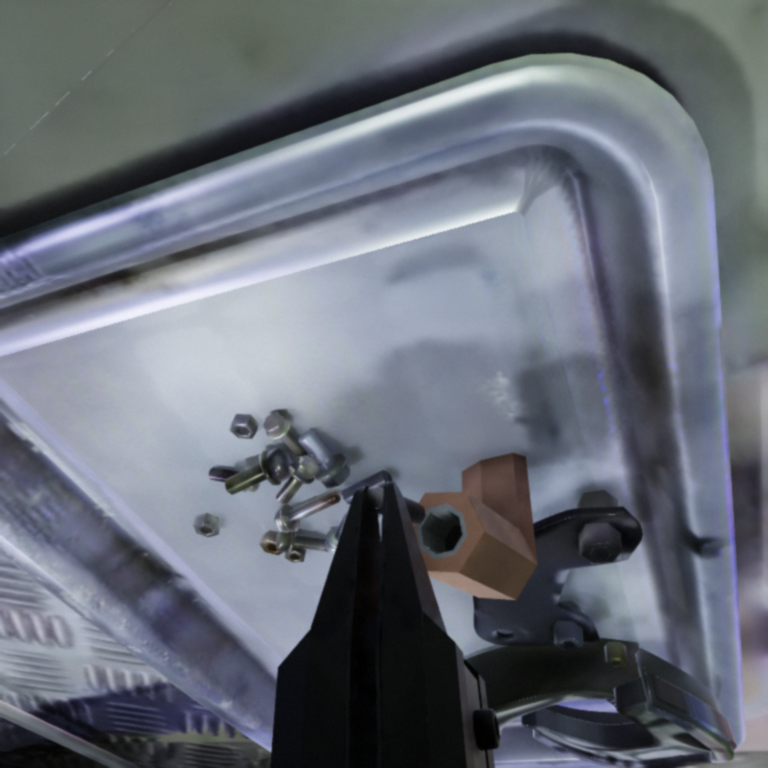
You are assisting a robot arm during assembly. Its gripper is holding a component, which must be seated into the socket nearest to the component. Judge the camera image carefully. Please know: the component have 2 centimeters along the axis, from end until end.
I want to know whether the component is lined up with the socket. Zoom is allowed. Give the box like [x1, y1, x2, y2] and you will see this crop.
[330, 410, 510, 590]
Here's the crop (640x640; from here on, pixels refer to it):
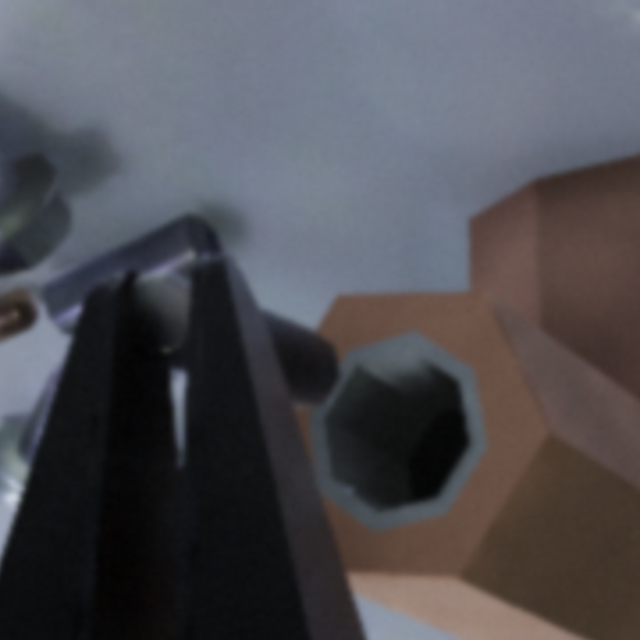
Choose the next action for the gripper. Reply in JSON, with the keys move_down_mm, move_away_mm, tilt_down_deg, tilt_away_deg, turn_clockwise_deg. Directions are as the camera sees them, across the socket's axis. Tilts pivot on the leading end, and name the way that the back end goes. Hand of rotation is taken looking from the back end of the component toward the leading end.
{"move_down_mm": 0.4, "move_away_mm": -4.5, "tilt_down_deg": -4, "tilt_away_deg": 7, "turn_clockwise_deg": 0}
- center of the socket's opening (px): x=395, y=430
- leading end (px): x=304, y=370
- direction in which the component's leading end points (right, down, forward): [0.43, 0.31, 0.85]
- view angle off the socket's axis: 29°
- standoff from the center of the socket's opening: 0.0049 m
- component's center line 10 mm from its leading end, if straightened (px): x=223, y=323
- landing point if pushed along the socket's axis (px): x=341, y=391
